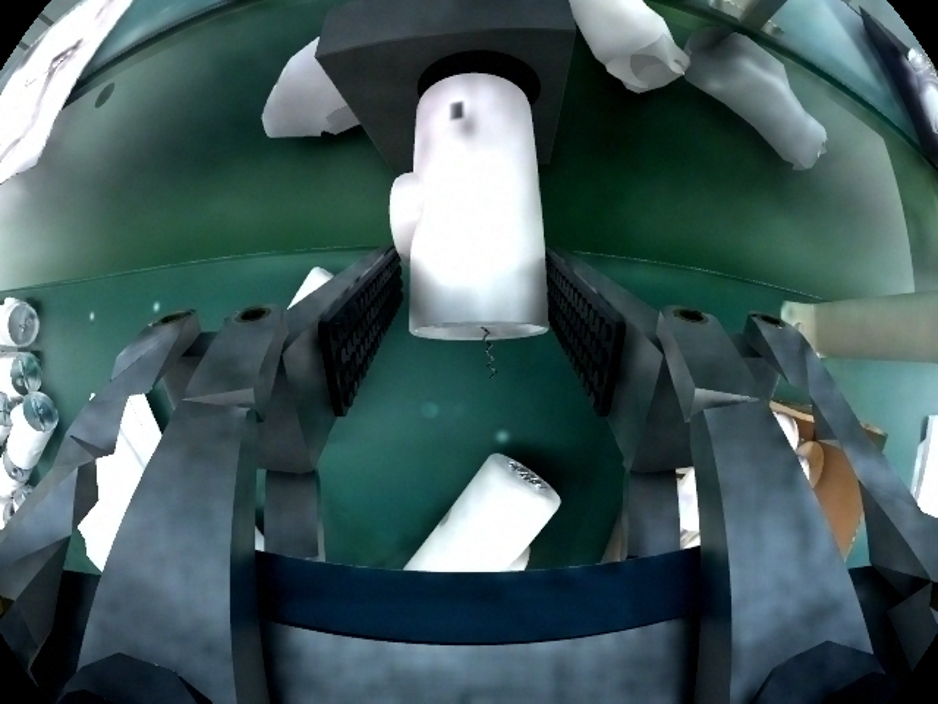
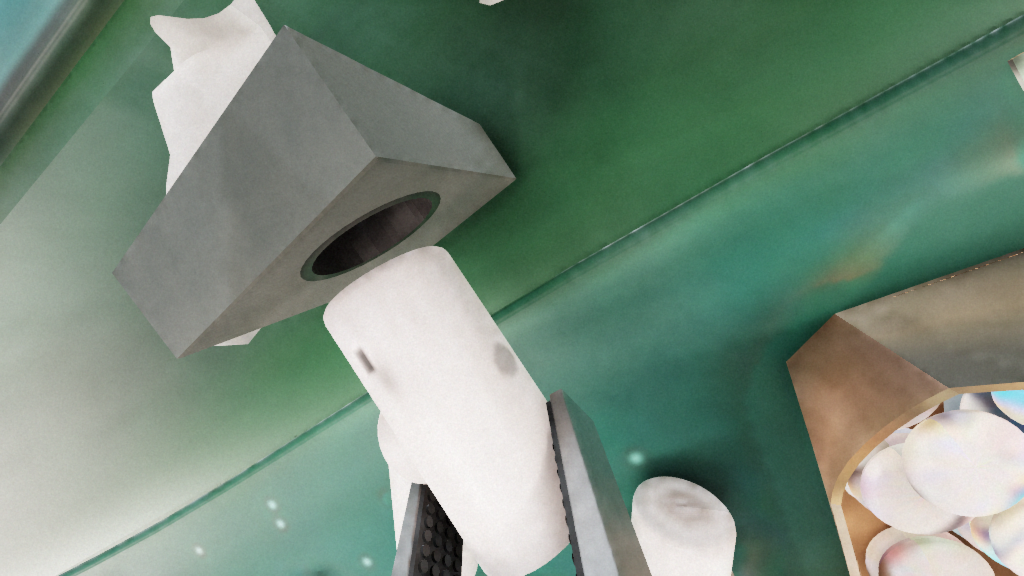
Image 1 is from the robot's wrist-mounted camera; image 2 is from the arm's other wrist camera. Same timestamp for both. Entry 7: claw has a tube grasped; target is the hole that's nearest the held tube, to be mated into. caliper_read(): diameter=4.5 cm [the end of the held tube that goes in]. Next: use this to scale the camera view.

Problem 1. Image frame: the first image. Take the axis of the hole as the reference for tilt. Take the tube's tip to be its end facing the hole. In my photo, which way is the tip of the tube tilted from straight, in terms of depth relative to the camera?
Away from the camera
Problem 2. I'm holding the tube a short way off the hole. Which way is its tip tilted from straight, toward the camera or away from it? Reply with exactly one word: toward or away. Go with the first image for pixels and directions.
away
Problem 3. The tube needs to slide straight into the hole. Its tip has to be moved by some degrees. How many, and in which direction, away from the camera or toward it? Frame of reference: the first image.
4.9 degrees, toward the camera.
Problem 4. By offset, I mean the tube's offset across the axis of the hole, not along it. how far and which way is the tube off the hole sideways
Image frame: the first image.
2.4 mm left
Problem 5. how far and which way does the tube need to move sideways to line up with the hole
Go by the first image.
2.4 mm right
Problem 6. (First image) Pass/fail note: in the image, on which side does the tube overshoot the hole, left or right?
Left
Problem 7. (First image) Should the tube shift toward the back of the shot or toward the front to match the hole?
Toward the back
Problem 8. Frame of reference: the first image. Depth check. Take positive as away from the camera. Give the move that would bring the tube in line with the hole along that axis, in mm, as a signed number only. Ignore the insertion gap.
+6.7
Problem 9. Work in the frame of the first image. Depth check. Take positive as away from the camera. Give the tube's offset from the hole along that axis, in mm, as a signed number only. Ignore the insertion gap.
-6.7
